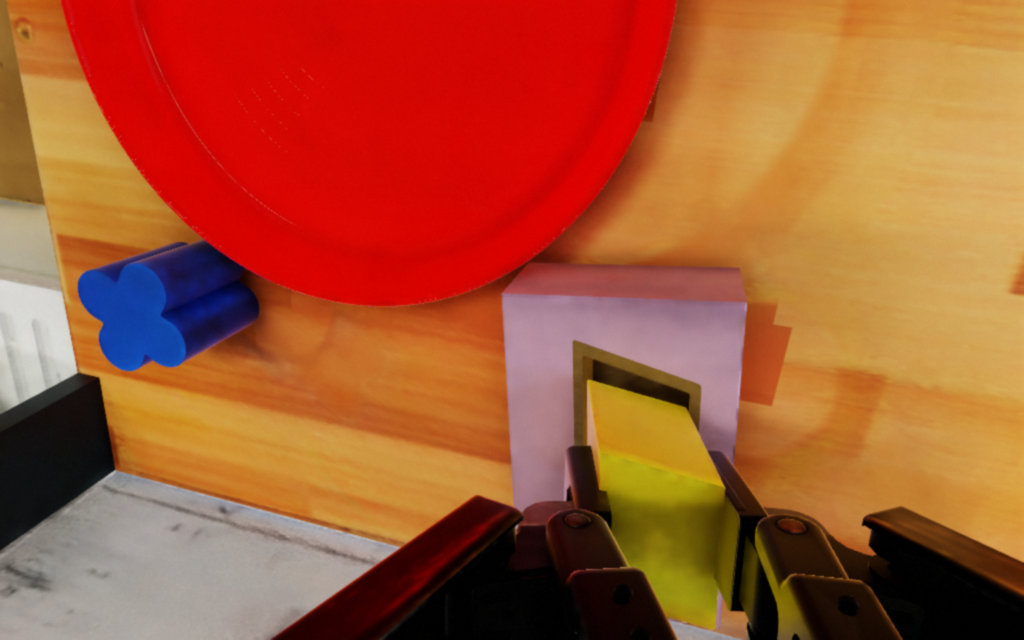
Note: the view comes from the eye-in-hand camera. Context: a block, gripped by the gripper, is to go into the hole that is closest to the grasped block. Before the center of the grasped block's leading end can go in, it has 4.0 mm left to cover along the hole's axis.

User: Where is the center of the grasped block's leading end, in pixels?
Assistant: (635, 455)
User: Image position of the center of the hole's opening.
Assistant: (634, 438)
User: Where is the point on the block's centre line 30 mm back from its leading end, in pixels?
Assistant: (653, 520)
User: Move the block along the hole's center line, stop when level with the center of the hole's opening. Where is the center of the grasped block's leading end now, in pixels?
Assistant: (636, 447)
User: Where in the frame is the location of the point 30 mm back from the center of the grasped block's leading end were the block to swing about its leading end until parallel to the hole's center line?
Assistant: (624, 522)
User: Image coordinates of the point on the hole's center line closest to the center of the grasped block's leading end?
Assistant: (633, 446)
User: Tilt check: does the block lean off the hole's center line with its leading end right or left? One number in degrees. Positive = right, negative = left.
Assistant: -12
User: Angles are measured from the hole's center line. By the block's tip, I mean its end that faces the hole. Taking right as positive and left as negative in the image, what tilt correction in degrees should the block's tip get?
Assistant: 12°
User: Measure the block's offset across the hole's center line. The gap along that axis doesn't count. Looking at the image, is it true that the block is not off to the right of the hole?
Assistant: No
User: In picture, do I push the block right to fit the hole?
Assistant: No
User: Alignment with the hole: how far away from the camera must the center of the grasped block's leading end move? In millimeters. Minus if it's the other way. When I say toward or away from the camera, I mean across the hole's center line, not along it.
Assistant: -2.8
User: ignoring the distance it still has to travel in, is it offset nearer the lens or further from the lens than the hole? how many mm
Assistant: further from the lens, 2.8 mm
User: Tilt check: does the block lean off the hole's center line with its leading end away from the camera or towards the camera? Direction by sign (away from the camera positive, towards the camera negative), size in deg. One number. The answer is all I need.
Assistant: +4
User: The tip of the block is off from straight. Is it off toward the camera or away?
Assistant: away
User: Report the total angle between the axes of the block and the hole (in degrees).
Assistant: 13 degrees
